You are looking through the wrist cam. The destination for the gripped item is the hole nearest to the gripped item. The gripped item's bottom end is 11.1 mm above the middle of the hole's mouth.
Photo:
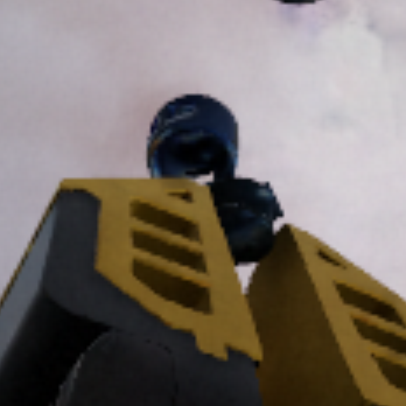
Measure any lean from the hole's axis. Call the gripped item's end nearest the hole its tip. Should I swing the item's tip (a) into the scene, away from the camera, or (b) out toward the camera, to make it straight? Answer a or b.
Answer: a
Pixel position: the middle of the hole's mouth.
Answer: (191, 162)
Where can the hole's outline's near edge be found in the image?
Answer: (193, 130)
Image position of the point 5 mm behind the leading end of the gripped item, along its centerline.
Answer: (236, 226)
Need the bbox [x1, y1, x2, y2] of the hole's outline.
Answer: [154, 130, 228, 194]
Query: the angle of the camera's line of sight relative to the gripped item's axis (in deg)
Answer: 48°
